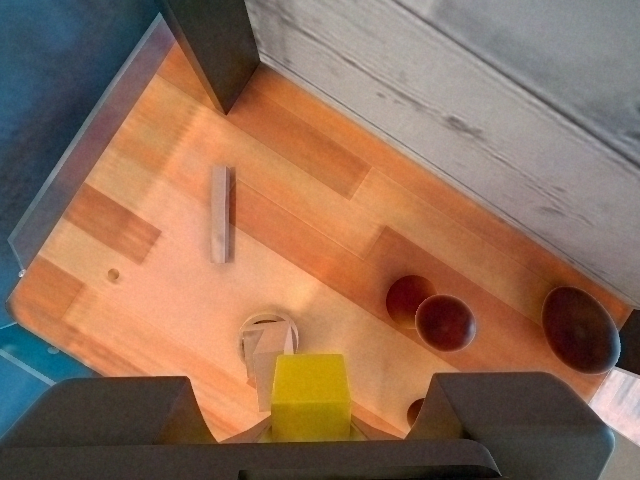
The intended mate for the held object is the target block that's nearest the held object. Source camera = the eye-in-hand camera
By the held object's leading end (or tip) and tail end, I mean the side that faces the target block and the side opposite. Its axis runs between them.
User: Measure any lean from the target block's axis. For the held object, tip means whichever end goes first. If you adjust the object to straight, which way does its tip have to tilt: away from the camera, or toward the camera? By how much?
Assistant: Away from the camera, 15.5 degrees
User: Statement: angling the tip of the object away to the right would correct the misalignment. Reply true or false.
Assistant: true
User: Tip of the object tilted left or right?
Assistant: Left
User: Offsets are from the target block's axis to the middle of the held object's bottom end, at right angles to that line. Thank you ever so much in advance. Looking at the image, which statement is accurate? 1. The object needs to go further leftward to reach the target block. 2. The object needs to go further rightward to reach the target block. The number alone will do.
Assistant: 1
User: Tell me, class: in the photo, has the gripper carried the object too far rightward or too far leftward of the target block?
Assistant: It has carried it too far rightward.
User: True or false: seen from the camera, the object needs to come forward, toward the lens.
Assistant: True
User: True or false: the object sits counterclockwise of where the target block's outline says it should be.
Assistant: False.
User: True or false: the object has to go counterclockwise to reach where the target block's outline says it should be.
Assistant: True.
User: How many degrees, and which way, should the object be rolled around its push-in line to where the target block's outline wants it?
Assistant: 6.2° counterclockwise.
